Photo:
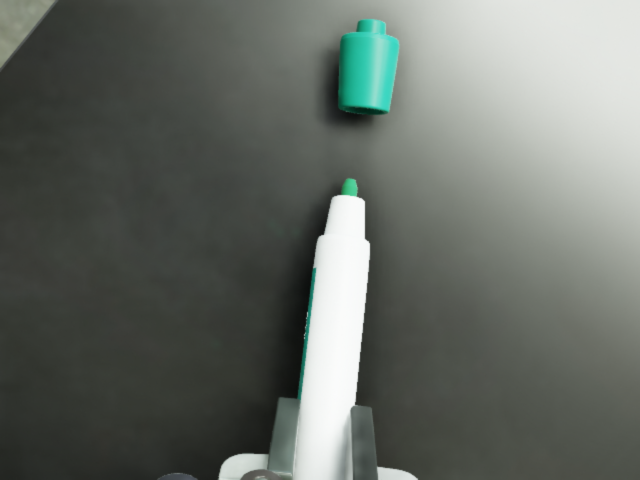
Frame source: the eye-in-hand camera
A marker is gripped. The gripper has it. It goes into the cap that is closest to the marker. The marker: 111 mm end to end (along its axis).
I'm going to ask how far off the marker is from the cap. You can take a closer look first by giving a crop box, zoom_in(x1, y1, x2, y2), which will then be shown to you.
zoom_in(250, 60, 530, 340)
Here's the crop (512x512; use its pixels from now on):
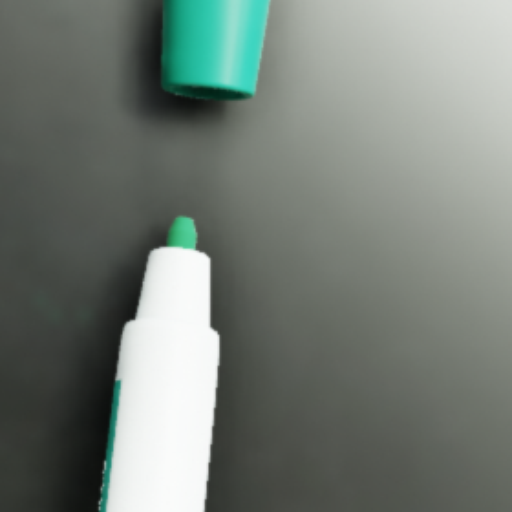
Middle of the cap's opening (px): x=207, y=92
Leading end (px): x=184, y=218
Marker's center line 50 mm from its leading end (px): x=153, y=493
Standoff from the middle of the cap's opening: 22.6 mm
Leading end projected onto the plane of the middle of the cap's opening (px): x=198, y=94
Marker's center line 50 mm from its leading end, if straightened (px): x=152, y=489

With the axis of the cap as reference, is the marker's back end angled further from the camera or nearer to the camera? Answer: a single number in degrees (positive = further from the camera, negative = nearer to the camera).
-15

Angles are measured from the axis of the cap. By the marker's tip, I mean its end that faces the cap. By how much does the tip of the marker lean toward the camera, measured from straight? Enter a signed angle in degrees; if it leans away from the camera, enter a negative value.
-15°

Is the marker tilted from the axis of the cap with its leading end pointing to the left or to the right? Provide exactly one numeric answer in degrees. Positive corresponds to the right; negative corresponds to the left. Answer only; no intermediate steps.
0

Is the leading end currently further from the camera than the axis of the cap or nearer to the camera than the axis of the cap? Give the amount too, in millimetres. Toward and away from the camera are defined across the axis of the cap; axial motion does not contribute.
Can't tell exactly from this view: probably between 0.0 mm and 10.0 mm further. A closer look or another angle would help.
